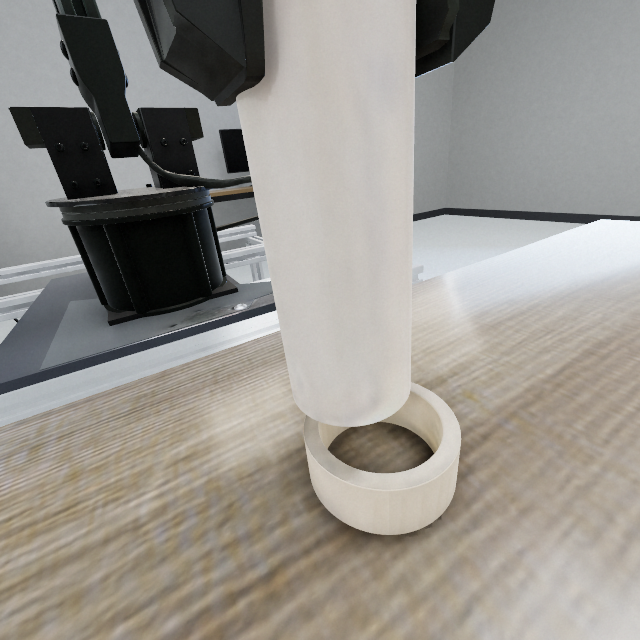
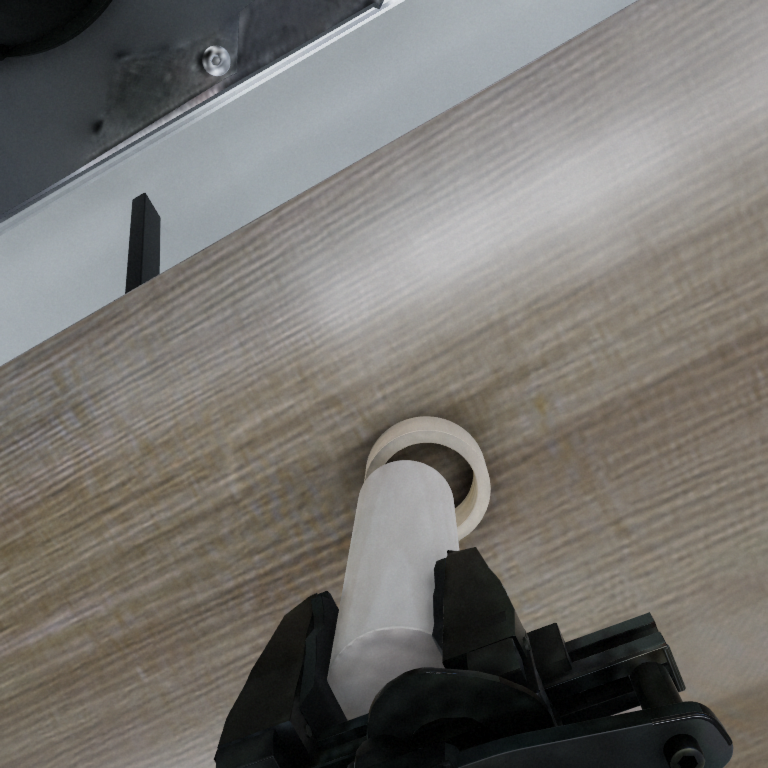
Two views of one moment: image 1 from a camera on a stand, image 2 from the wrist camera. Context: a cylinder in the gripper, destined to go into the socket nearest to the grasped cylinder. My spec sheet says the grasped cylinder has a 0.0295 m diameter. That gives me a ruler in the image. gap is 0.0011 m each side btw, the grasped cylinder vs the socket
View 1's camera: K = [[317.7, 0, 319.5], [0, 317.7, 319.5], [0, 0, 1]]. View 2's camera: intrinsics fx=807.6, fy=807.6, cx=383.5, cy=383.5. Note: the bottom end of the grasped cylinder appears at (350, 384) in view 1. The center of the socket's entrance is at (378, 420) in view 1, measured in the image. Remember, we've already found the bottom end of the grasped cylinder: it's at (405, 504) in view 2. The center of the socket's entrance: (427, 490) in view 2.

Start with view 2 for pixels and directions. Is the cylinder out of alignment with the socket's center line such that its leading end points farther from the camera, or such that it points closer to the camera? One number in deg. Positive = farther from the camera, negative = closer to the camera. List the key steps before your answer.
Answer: If it were straight, the cylinder would be seen about 23° from end-on
It's seen about 24° from end-on
Its back end leans 24 - 23 = 1° farther from the camera, so its leading end points closer to the camera
=> -1
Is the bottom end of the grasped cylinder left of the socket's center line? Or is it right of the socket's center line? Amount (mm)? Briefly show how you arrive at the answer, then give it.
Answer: Leading end at (405, 504), socket at (427, 490)
Gap along the axis ≈ 12.5 mm
Pushed straight in, it lands at (405, 489)
Its miss has a component of 21.1 px left
Scale that way ≈ 3.1 px/mm
Offset = 21.1 / 3.1 = 6.8 mm
=> 6.8 mm left
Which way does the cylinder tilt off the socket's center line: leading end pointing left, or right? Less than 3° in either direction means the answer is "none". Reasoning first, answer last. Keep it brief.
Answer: Leading end at (405, 504)
50 mm back along its center line: (403, 586)
If it were straight, that would be at (406, 583)
The difference has a component of 3.2 px left
At about 4.03 px/mm, that's 3.2 / 4.03 = 0.8 mm
Its back end leans asin(0.8 / 50) = 1° that way, so its leading end points right
=> none
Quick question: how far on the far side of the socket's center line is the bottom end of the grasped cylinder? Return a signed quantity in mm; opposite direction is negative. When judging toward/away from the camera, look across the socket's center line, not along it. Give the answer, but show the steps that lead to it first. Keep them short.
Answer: View 2: leading end at (405, 504), socket at (427, 490)
View 1: leading end at (350, 384), socket at (378, 420)
Let g be the gap along the axis, d the offset away from view 2's camera, and s the offset to the right in view 2
s ≈ -6.8 mm
In view 2 it looks 3.7 mm out along the axis: 0.37 g + 0.93 d + 0.03 s = 3.7
In view 1 it looks 8.6 mm out along the axis: 0.73 g - 0.66 d + 0.16 s = 8.6
Solving: g = 12.6 mm, d = -0.8 mm
=> -0.8
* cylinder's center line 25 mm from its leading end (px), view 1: (342, 293)
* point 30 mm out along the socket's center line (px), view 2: (429, 529)
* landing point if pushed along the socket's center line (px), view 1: (353, 422)
